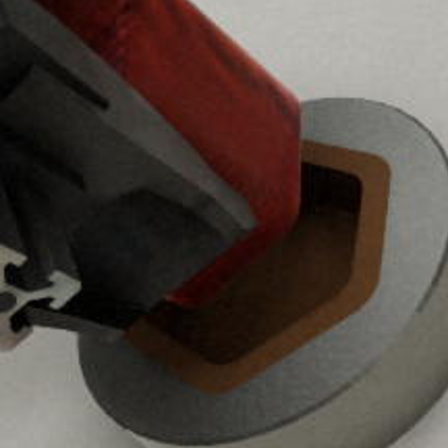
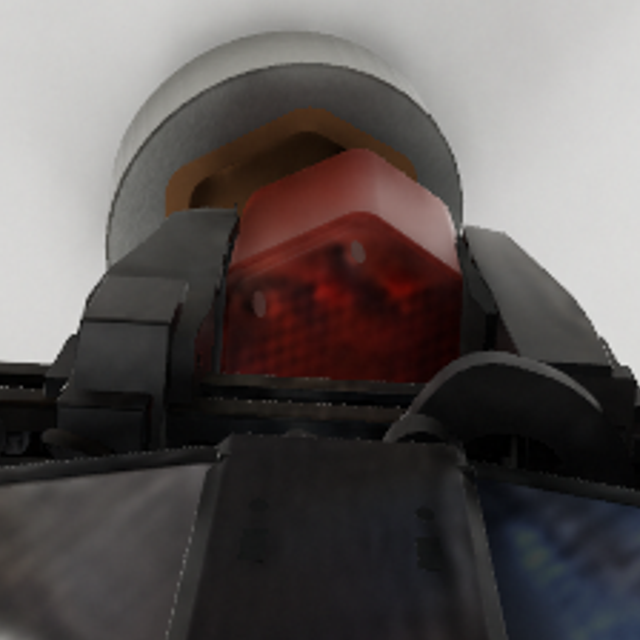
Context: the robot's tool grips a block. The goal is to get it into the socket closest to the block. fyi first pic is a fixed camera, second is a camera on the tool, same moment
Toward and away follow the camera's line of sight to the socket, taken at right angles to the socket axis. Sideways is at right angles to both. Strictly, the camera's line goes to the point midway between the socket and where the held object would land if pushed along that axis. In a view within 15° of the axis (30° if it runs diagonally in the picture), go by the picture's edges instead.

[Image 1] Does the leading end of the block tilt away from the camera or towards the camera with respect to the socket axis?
away
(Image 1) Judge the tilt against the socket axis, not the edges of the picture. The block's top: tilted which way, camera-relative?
Toward the camera.
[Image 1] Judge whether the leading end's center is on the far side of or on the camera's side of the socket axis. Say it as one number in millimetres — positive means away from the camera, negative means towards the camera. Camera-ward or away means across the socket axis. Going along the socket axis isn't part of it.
9
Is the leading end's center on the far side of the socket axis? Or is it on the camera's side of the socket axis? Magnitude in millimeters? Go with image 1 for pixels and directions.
far side, 9 mm
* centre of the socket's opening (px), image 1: (245, 251)
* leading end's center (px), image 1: (206, 188)
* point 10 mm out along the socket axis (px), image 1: (217, 214)
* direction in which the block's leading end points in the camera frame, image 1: [0.60, 0.27, 0.75]
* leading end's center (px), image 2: (345, 256)
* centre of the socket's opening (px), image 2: (292, 233)
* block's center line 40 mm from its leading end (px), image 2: (343, 356)
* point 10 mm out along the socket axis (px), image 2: (299, 263)
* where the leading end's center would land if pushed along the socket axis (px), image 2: (336, 230)
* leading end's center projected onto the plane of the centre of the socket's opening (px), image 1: (231, 221)
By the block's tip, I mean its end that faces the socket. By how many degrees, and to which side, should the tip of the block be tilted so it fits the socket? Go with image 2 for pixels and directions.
8° to the left
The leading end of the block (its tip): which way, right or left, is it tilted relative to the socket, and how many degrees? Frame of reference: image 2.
Right, 8°
